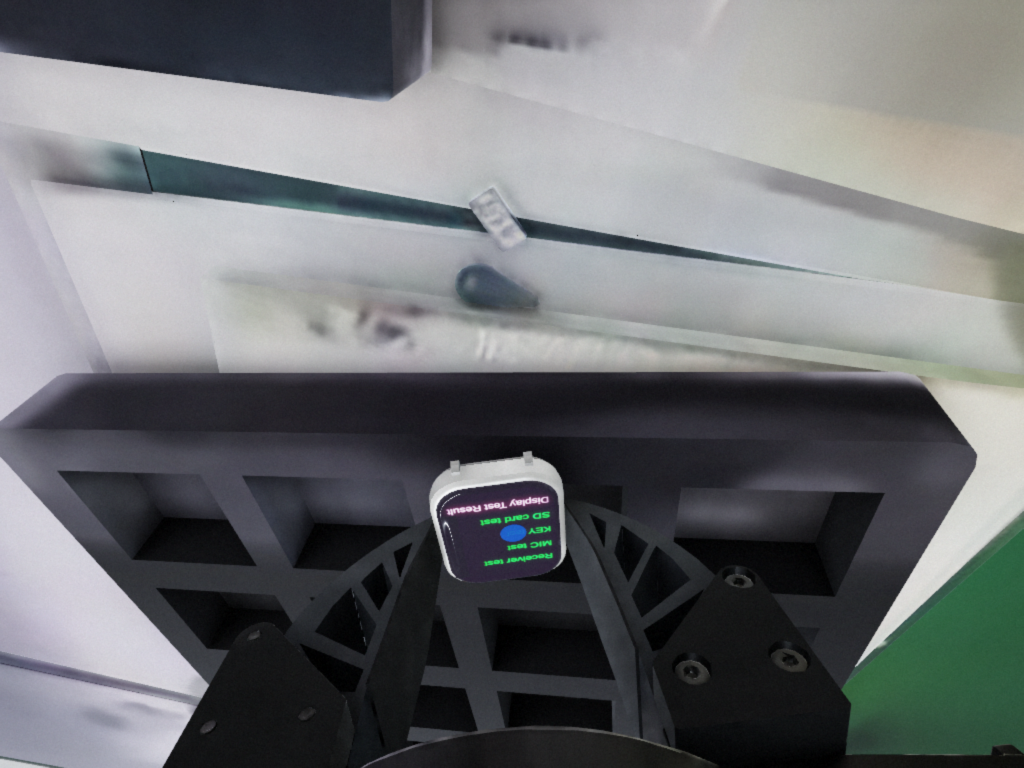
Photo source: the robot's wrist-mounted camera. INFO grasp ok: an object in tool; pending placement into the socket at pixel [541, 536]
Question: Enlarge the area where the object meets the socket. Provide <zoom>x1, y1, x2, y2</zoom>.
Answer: <zoom>190, 198, 760, 768</zoom>
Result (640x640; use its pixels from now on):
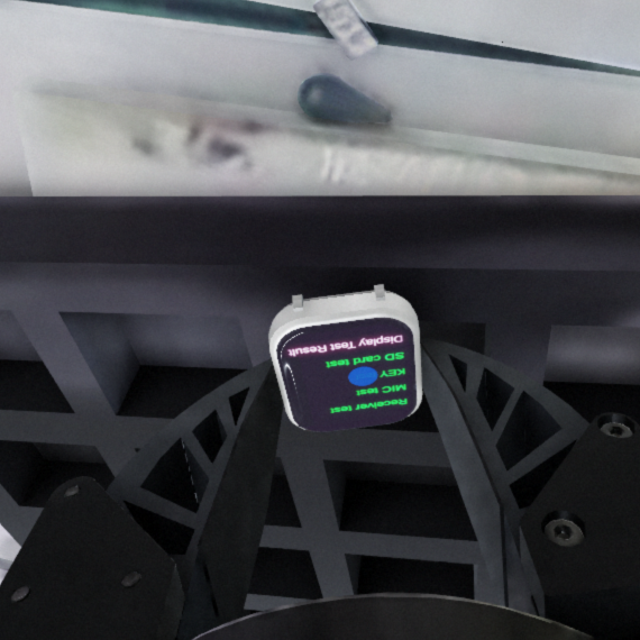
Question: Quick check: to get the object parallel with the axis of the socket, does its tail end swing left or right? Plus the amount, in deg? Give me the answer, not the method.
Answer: 12° left
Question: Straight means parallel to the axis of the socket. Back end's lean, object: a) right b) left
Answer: a
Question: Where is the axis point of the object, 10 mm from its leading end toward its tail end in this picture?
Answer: [350, 375]
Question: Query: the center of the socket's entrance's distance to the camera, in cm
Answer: 19.5 cm
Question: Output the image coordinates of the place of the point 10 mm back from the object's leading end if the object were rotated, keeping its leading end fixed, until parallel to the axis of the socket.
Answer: [342, 376]
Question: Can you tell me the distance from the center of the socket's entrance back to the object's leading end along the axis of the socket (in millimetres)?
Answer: 9.1
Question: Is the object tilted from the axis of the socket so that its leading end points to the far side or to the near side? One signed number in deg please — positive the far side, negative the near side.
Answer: +3
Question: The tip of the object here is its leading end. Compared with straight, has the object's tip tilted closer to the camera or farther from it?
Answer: Farther from the camera.
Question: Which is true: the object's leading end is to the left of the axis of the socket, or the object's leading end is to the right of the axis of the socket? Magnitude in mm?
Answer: 14.4 mm left
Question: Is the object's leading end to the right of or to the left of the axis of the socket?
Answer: Left
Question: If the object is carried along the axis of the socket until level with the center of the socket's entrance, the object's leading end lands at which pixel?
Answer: [351, 319]
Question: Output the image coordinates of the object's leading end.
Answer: [347, 345]
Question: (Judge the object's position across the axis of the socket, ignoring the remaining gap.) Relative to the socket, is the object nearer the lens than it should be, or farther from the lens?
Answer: Nearer
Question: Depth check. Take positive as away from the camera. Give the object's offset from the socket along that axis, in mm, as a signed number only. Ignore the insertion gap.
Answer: -24.4
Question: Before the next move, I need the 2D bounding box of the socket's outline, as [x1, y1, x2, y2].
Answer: [289, 317, 493, 435]
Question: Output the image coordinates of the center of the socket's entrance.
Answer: [394, 380]
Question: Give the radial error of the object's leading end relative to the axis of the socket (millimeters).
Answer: 28.3
